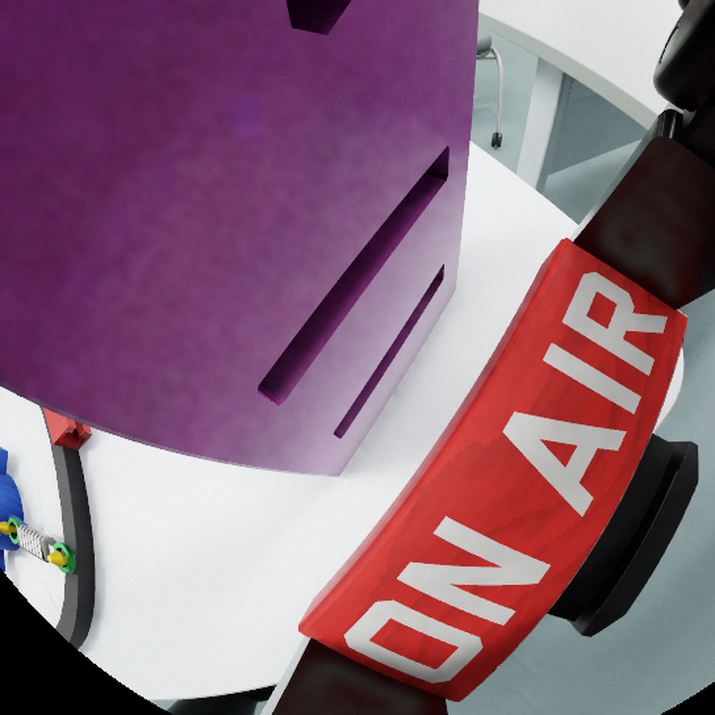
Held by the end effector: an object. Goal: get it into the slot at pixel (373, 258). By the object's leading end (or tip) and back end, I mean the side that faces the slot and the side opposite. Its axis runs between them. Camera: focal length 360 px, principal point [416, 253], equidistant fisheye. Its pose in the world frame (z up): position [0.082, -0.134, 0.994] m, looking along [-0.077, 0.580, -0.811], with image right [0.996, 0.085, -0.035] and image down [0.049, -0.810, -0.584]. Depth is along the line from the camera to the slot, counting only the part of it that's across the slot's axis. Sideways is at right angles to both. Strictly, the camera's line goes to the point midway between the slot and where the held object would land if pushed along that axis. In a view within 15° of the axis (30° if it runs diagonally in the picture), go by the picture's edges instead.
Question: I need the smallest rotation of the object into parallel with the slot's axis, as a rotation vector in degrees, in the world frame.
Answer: [-3, -8, 3]

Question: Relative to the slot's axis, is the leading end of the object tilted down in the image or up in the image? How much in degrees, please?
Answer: 6° up

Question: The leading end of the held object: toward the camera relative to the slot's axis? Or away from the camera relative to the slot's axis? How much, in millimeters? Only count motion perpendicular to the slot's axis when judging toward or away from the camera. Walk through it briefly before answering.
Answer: Leading end at [440, 441], slot at [373, 258]
Gap along the axis ≈ 31.5 mm
Pushed straight in, it lands at [274, 339]
Its miss has a component of 47.7 px toward the camera
Scale that way ≈ 2.43 px/mm
Offset = 47.7 / 2.43 = 19.6 mm
So: 19.6 mm toward

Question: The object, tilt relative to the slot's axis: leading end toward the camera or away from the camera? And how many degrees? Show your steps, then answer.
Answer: If it were straight, the object would be seen about 89° from end-on
It's seen about 96° from end-on
Its back end leans 96 - 89 = 7° away from the camera, so its leading end points toward the camera
So: 7° toward

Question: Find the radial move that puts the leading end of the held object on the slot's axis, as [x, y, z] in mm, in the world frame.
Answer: [11.8, 25.3, -11.4]

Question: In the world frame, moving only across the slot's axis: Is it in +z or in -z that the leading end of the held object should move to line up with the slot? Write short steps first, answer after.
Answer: Move down in the image ≈ -22.9 mm, along [-0.40, -0.86, -0.31]
Move away from the camera ≈ 19.6 mm, along [0.13, 0.28, -0.95]
z: -22.9 × -0.31 + 19.6 × -0.95 = -11.5 mm
So: -z

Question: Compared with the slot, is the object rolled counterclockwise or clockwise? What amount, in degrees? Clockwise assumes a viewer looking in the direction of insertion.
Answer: 7° counterclockwise
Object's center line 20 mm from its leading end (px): [552, 502]
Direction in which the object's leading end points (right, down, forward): [-0.83, -0.51, 0.22]
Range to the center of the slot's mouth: 8.0 cm
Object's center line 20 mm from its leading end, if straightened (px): [563, 496]
